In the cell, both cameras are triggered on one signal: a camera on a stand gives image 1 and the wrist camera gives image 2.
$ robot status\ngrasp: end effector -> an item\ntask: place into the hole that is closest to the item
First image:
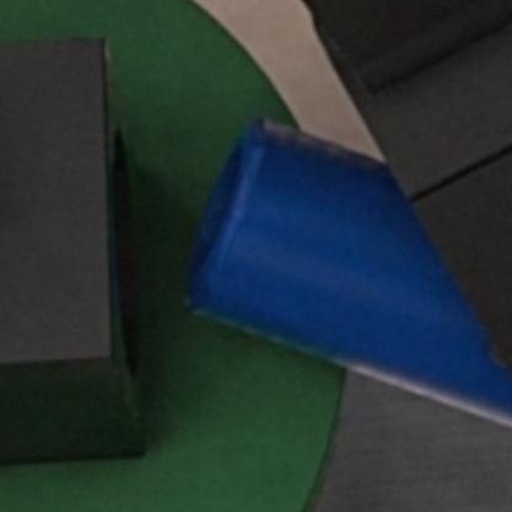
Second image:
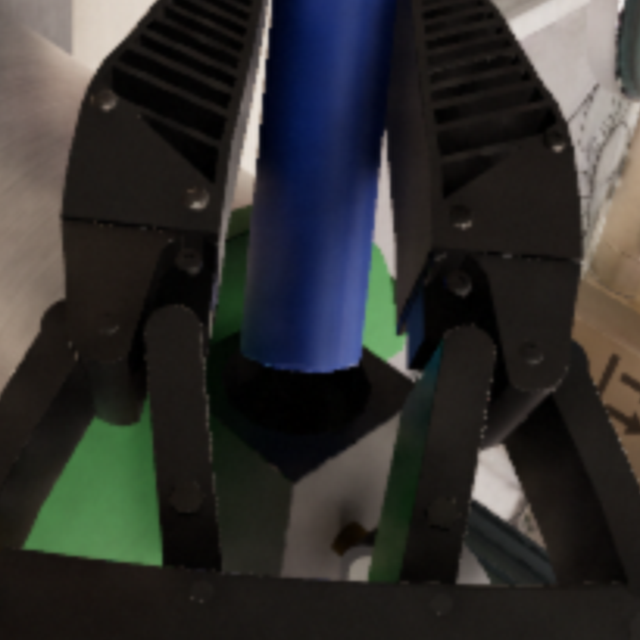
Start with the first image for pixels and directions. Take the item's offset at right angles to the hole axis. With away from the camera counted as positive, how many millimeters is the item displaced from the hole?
-1.3 mm

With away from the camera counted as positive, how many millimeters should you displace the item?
1.3 mm

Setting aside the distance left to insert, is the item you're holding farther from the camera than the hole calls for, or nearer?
Nearer

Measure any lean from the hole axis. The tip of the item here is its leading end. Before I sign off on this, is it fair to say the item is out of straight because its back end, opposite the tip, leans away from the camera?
Yes

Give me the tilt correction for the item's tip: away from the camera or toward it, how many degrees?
Away from the camera, 12°

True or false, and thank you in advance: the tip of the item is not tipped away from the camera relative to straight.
True

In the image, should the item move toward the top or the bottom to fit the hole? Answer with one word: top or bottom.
bottom

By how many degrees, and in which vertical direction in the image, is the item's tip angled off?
23° up

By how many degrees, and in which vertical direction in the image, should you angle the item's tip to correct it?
23° down

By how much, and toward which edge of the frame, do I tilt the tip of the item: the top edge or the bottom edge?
23° toward the bottom edge
